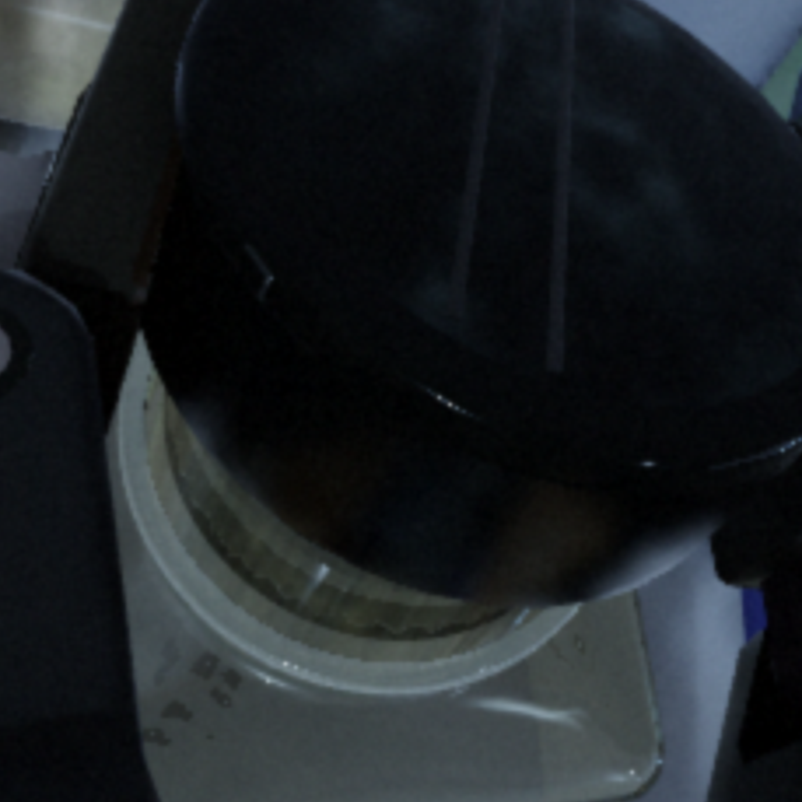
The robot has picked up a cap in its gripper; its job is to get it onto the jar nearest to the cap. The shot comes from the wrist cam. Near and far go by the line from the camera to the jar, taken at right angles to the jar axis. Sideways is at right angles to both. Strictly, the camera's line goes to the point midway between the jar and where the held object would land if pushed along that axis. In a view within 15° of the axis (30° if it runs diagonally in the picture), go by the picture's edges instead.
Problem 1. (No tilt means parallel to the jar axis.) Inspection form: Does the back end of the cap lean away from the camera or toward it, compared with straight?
The back end leans 8° away from the camera.
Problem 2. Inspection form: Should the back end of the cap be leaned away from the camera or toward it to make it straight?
The back end should be leaned 8° toward the camera.
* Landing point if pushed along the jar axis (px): (418, 372)
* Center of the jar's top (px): (431, 342)
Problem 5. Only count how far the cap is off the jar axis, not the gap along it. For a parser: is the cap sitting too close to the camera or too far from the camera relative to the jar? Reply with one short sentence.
It is too close to the camera.
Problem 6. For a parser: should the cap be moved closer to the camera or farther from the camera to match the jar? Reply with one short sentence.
It should be moved farther from the camera.
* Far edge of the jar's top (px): (520, 185)
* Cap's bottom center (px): (462, 296)
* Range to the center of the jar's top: 10.4 cm
